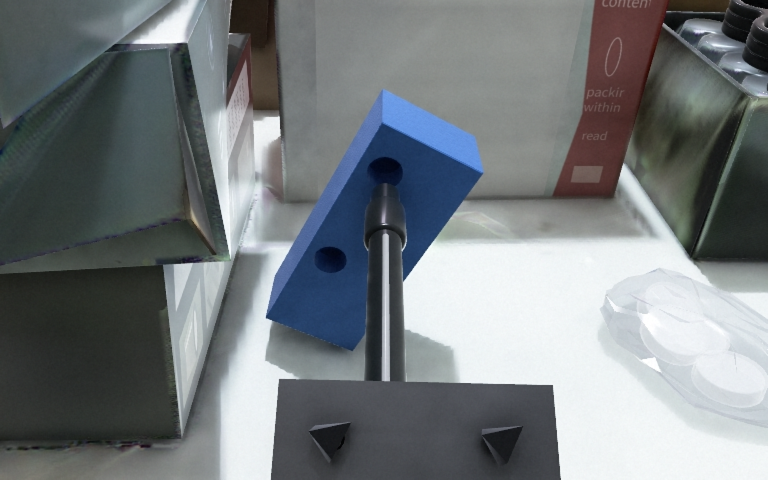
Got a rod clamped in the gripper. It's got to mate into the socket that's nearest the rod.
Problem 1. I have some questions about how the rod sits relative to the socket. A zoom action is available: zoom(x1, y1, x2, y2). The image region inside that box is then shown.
zoom(310, 140, 430, 260)
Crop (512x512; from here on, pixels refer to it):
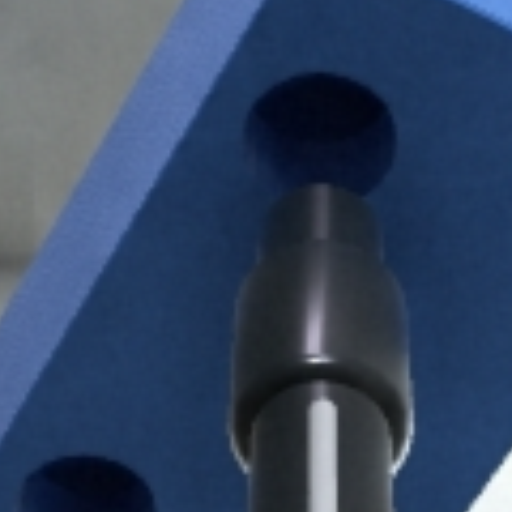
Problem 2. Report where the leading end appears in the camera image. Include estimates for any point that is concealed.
(320, 232)
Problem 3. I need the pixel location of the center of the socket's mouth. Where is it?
(319, 142)
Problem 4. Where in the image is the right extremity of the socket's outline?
(397, 142)
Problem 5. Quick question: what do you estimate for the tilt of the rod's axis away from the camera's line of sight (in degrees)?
30
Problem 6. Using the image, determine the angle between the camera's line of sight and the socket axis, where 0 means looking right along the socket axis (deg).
30
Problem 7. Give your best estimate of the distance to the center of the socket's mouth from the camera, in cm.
30.2 cm
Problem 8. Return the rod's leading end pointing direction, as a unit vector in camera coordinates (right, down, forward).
[0.00, -0.56, 0.83]
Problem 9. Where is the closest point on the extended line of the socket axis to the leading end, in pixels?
(319, 181)
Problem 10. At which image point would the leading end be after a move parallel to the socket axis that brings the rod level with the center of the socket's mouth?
(320, 192)
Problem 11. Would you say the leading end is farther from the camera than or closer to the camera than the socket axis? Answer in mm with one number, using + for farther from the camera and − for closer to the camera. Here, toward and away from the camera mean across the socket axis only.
+6.4
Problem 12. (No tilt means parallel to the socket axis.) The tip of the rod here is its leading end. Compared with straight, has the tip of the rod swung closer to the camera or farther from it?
farther
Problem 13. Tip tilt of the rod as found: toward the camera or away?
As found, the tip is tilted 2° away from the camera.
